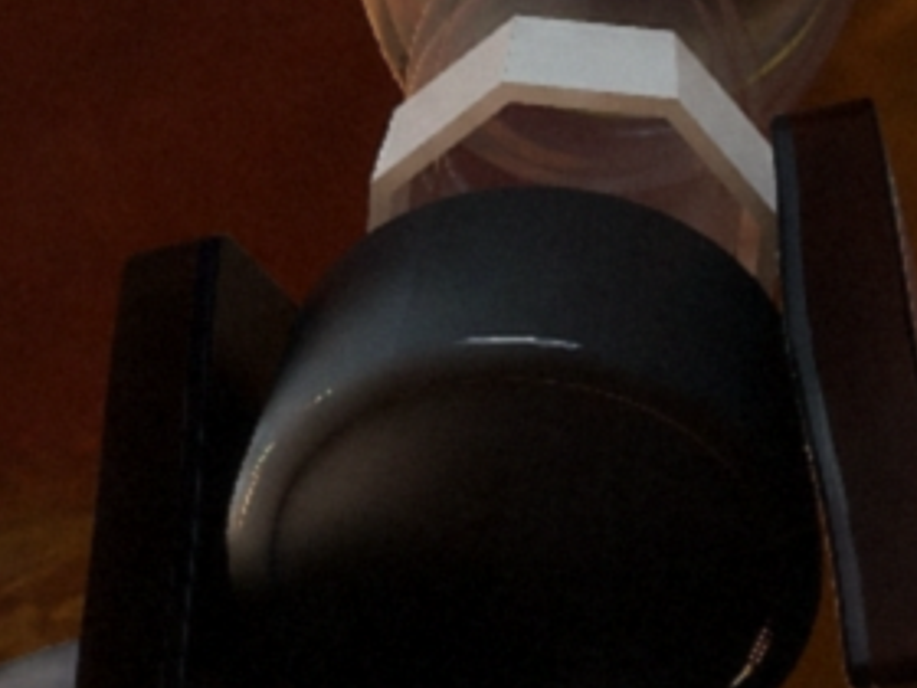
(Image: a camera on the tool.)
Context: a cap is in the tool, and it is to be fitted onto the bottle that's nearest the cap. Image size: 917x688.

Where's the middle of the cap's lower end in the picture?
[546, 400]
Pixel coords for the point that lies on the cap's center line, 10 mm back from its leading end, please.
[534, 501]
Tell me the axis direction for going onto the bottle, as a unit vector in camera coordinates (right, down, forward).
[-0.03, -0.35, 0.94]
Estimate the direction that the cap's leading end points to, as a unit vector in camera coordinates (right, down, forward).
[0.00, -0.49, 0.87]
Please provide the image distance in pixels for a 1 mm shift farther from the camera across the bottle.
13.2
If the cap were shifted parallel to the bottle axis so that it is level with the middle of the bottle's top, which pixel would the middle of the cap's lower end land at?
[549, 365]
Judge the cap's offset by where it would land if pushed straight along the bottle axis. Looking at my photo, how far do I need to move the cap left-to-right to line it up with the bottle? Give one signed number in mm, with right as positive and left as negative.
+0.7 mm
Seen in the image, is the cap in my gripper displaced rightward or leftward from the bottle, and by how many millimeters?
Leftward, 0.7 mm
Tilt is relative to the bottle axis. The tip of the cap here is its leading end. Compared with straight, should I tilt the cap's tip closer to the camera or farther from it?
Farther from the camera.
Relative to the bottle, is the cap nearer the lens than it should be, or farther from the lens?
Farther
